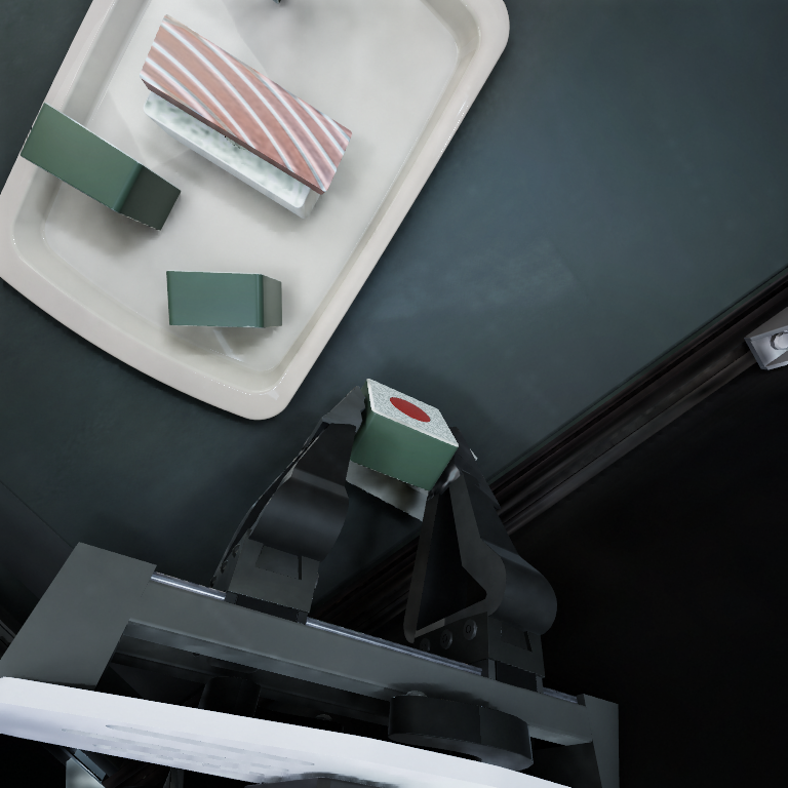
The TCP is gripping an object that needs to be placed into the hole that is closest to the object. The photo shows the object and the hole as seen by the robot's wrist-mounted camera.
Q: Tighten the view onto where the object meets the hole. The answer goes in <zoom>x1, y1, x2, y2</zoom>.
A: <zoom>260, 230, 540, 510</zoom>
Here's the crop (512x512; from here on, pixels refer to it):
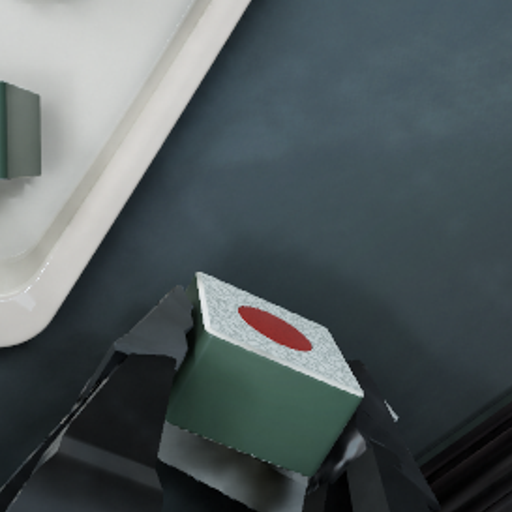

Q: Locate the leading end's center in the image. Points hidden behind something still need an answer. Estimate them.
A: (244, 332)

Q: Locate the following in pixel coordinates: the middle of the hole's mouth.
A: (271, 419)

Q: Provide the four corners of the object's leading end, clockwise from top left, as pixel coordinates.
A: (196, 267), (327, 327), (288, 392), (158, 338)

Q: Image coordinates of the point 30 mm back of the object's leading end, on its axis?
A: (261, 392)

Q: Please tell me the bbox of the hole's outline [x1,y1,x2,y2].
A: [185, 346, 356, 489]

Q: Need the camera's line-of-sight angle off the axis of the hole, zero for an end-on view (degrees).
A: 19 degrees

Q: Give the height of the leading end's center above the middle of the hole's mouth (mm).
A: 5.7 mm

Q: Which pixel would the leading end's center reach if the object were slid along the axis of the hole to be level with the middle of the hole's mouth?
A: (243, 328)

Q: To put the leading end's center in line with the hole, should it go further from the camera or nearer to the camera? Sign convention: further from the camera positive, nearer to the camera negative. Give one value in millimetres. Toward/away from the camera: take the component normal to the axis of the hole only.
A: 25.3

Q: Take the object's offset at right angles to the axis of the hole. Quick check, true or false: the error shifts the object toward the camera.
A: True

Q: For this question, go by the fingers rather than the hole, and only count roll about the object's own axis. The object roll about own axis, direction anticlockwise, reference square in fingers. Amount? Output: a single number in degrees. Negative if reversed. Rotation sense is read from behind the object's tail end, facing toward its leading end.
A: 3

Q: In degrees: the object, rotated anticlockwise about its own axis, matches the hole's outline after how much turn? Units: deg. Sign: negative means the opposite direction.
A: -4

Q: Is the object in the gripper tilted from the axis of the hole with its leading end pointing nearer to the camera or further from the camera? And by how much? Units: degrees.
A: Nearer, 13 degrees

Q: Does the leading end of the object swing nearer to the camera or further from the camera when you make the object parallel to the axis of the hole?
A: Further
